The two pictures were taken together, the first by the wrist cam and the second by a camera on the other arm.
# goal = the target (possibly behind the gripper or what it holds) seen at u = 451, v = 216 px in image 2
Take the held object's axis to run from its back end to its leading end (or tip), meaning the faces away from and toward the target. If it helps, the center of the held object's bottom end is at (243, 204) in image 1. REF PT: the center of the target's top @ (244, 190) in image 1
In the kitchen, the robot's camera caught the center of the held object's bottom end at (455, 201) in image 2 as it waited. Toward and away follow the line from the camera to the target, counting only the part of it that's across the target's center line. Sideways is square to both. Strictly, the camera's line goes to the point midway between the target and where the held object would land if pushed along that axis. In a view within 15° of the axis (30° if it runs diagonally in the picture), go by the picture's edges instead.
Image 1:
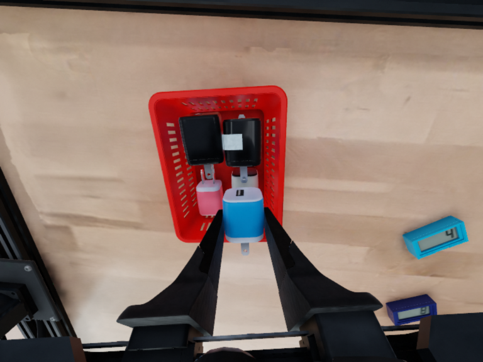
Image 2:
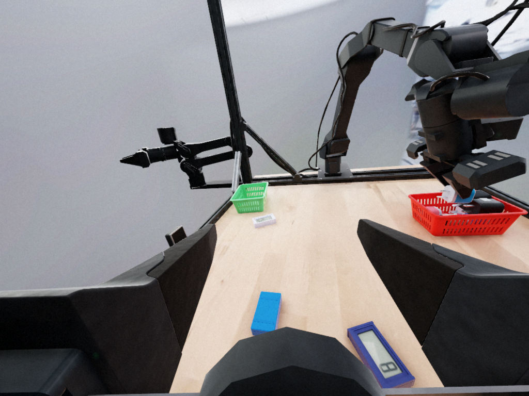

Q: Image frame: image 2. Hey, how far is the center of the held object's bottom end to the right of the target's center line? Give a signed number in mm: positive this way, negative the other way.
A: 0.1
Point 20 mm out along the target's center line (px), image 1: (244, 198)
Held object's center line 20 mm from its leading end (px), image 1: (243, 216)
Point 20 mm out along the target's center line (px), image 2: (453, 207)
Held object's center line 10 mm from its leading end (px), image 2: (456, 196)
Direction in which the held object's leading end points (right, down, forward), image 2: [0.10, 0.90, 0.42]
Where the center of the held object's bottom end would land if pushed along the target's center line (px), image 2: (451, 216)
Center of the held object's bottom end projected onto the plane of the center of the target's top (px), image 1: (244, 189)
